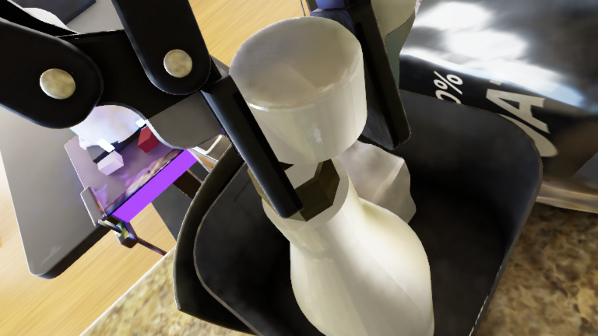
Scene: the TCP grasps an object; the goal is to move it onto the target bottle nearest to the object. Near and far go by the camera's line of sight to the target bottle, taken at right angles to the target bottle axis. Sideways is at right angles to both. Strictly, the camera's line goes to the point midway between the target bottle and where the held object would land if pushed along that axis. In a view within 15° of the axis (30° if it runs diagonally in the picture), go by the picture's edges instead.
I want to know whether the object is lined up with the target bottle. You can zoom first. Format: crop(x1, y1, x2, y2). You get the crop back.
crop(250, 10, 490, 250)
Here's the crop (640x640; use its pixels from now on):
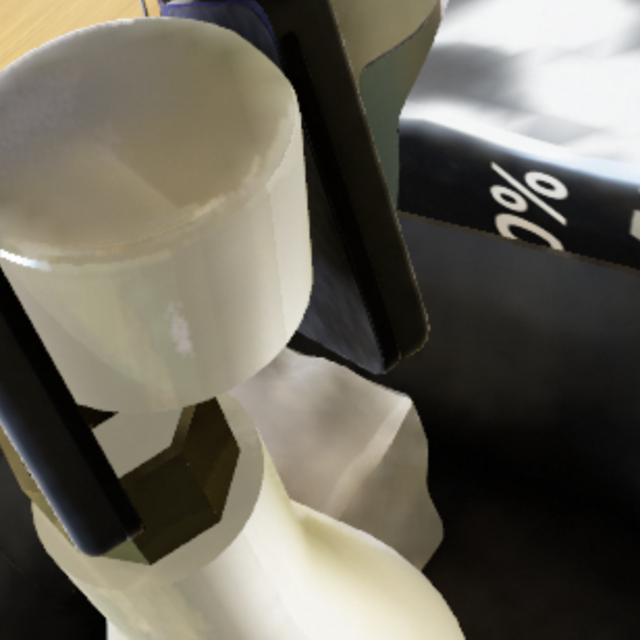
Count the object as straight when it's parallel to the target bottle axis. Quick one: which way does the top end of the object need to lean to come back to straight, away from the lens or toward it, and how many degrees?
Away from the lens, 3.3°
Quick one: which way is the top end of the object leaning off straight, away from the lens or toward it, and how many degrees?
Toward the lens, 3.3°
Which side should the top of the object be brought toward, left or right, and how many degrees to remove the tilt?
Left, 6.9°
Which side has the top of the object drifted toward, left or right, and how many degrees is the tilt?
Right, 6.9°
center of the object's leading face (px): [154, 282]
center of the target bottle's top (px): [95, 401]
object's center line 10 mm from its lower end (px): [135, 210]
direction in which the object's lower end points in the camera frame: [0.19, 0.53, 0.82]
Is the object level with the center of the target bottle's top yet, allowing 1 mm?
no
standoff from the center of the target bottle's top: 13.3 mm
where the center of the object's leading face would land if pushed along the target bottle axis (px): [190, 359]
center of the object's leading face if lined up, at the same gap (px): [49, 330]
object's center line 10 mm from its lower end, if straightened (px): [121, 212]
